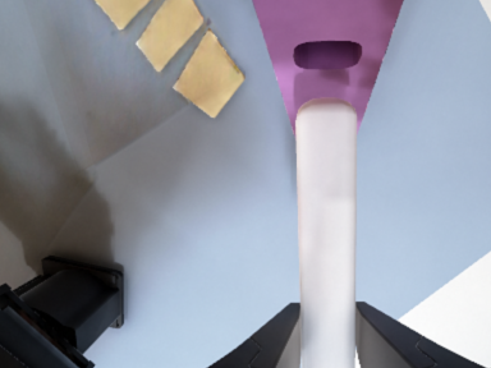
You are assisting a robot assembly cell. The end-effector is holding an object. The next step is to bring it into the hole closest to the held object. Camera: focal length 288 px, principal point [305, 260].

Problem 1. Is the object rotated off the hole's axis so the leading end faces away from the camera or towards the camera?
Towards
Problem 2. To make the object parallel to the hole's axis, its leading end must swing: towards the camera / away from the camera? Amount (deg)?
Away, 3 deg
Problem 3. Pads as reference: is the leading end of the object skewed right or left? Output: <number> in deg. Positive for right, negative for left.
0
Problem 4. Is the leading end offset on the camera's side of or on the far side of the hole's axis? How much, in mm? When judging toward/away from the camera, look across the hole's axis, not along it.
Far side, 4 mm
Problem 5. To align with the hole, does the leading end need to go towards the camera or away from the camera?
Towards
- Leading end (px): [325, 99]
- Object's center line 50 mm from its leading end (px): [326, 251]
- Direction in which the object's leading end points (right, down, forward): [-0.02, -0.99, -0.16]
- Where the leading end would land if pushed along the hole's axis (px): [325, 63]
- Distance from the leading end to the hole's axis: 4 mm
